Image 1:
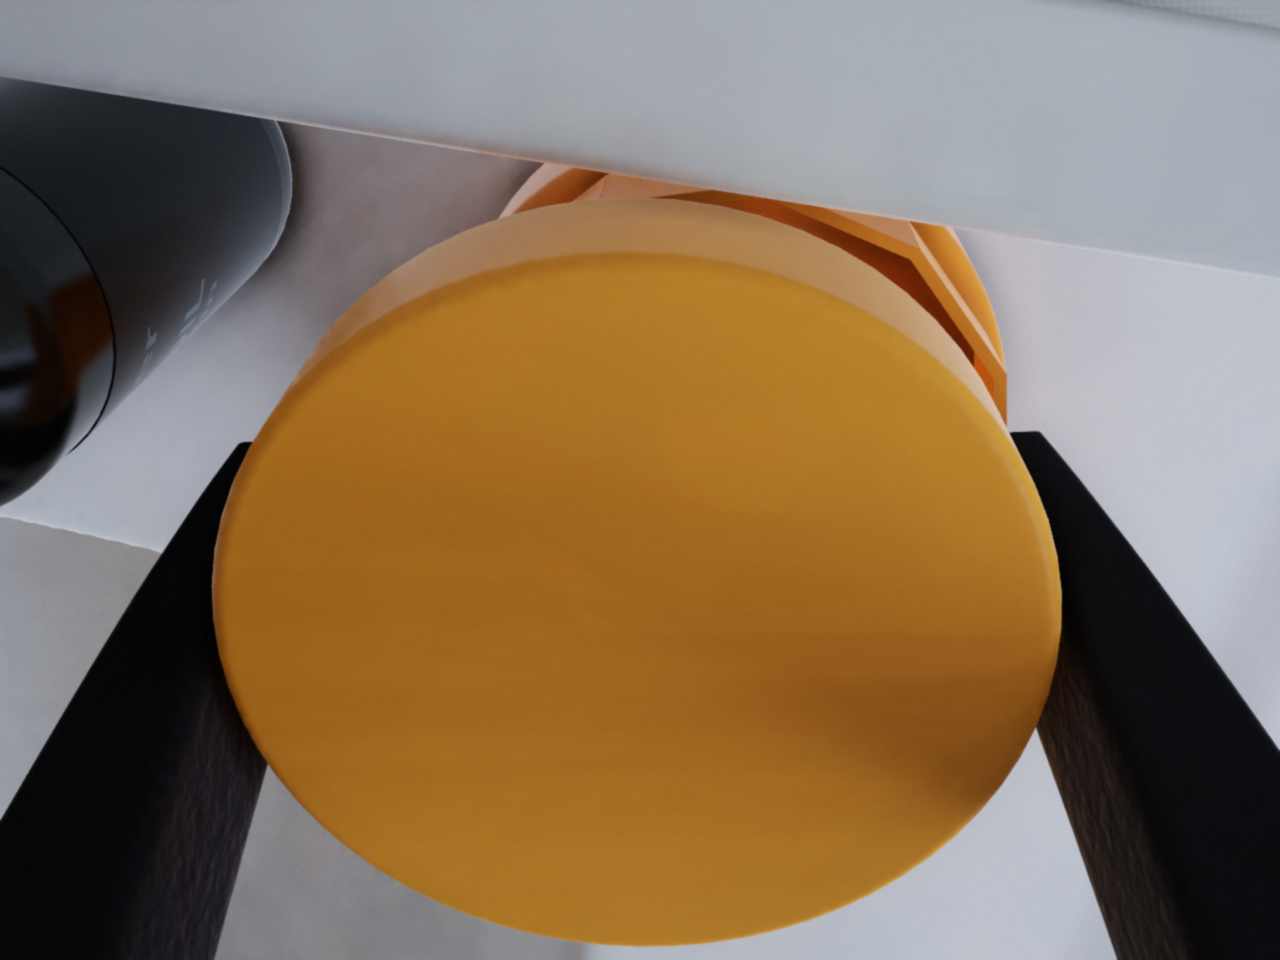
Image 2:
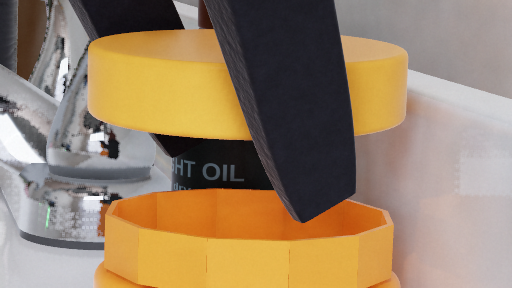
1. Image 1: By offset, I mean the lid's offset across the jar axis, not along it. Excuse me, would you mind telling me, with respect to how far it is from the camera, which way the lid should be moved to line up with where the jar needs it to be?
Farther from the camera

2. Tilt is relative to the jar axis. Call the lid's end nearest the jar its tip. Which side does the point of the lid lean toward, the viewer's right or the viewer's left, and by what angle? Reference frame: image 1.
The viewer's left, 2°

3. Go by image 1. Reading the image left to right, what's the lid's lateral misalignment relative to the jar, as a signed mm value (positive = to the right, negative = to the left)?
-8 mm

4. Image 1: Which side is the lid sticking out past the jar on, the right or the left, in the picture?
left

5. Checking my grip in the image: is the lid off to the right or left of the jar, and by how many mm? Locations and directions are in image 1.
Left, 8 mm
